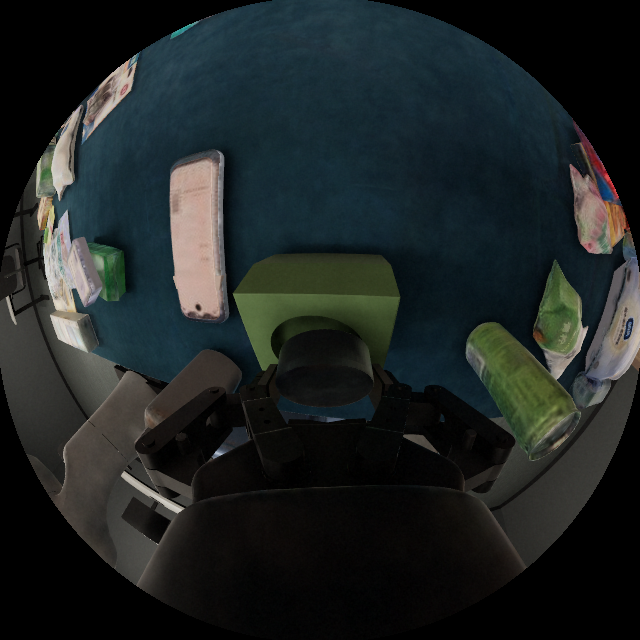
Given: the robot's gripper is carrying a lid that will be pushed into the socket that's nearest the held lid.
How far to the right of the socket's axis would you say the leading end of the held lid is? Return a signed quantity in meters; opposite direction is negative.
0.006
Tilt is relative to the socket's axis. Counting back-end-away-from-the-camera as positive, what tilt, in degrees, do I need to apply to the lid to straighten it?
-4 degrees
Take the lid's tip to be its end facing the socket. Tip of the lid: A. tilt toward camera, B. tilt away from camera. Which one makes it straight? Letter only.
B
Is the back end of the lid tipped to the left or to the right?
right
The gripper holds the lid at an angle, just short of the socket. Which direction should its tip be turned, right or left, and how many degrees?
Right, 7 degrees
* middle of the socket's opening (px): (317, 351)
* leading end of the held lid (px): (324, 358)
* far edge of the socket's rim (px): (314, 377)
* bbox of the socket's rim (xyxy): [270, 315, 364, 377]
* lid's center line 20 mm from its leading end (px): (324, 384)
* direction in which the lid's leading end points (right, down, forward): [0.00, -0.72, 0.69]
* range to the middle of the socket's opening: 15.7 cm
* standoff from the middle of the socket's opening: 0.006 m
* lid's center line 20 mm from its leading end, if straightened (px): (321, 383)
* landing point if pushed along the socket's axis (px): (325, 351)
